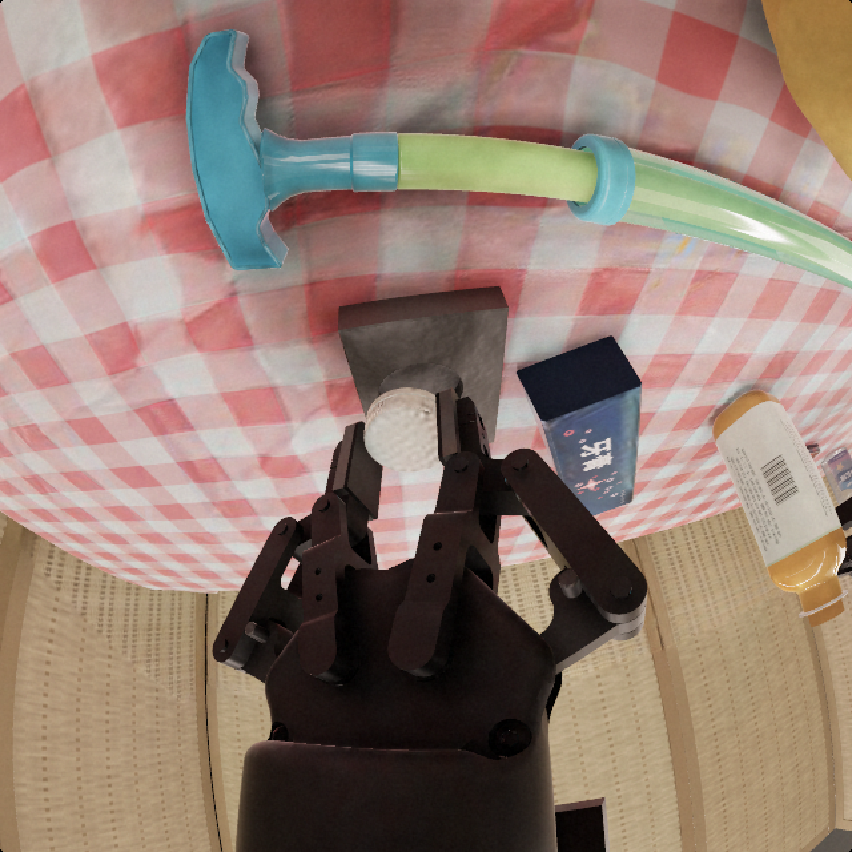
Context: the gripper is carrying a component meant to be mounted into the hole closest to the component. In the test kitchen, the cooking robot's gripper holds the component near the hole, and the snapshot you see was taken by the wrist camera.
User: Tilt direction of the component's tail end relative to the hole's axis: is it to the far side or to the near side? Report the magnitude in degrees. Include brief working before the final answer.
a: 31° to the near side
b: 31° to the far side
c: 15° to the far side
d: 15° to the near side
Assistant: If it were straight, the component would be seen about 55° from end-on
It's seen about 40° from end-on
Its tail end leans 55 - 40 = 15° to the near side, so its leading end points to the far side
So: d

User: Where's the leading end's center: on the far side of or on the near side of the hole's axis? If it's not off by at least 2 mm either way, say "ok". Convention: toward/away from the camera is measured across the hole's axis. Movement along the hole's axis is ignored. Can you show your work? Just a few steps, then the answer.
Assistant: Leading end at (409, 421), hole at (420, 393)
Gap along the axis ≈ 20.1 mm
Pushed straight in, it lands at (404, 385)
Its miss has a component of 9.8 px to the near side
Scale that way ≈ 1.4 px/mm
Offset = 9.8 / 1.4 = 7.0 mm
So: near side

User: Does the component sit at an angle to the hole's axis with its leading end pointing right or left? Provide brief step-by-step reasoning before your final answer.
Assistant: Leading end at (409, 421)
10 mm back along its center line: (408, 437)
If it were straight, that would be at (411, 441)
The difference has a component of 2.7 px left
At about 2.47 px/mm, that's 2.7 / 2.47 = 1.1 mm
Its tail end leans asin(1.1 / 10) = 6° that way, so its leading end points right
So: right
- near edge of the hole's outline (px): (417, 364)
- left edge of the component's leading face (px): (367, 424)
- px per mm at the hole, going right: 2.2
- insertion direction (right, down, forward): [-0.12, -0.82, 0.57]
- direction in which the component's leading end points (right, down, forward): [0.01, -0.66, 0.76]
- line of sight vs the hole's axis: 51°
